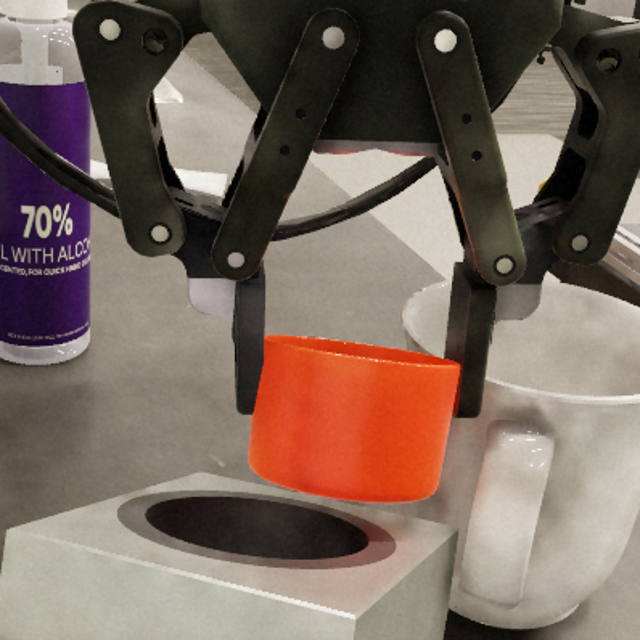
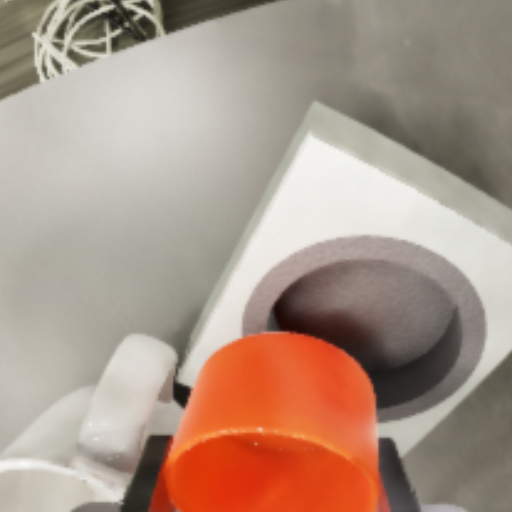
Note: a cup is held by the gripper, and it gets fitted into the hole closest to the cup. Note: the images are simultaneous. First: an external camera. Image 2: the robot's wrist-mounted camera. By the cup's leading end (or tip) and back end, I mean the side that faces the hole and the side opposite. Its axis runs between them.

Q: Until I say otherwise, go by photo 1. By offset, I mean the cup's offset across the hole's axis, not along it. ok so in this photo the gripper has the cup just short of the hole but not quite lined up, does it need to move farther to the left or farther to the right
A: farther to the left
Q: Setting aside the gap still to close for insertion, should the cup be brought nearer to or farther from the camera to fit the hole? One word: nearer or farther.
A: nearer
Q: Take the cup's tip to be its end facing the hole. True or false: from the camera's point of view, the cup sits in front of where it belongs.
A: False
